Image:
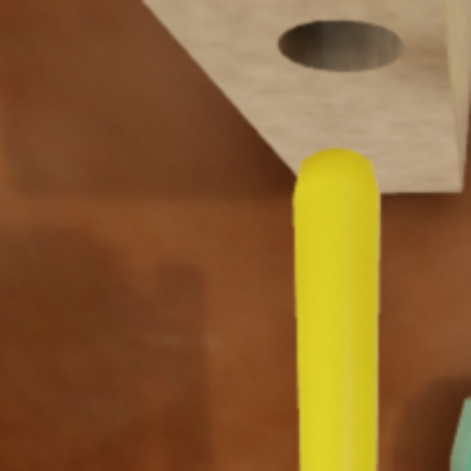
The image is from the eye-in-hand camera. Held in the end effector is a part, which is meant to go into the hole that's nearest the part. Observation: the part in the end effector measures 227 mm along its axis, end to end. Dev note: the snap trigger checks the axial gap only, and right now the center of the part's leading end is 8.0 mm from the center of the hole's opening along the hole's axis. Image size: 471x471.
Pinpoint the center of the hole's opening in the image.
(341, 47)
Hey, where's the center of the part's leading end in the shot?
(336, 155)
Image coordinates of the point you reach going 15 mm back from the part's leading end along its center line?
(336, 343)
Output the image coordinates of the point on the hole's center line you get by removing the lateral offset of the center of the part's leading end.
(339, 162)
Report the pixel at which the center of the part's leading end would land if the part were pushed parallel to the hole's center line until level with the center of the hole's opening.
(338, 37)
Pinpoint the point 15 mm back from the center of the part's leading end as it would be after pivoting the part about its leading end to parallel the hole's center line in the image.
(334, 344)
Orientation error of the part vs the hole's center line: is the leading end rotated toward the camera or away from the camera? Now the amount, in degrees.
away, 5°
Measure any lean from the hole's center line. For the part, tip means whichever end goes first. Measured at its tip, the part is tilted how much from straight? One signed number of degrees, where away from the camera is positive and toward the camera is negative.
+5°
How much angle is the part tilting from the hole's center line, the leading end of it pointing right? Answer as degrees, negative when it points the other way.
-1
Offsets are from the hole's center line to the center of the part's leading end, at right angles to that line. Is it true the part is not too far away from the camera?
Yes
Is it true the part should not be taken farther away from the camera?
No
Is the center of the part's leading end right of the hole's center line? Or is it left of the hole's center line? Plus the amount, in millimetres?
0 mm
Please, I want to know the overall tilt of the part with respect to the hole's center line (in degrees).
5°
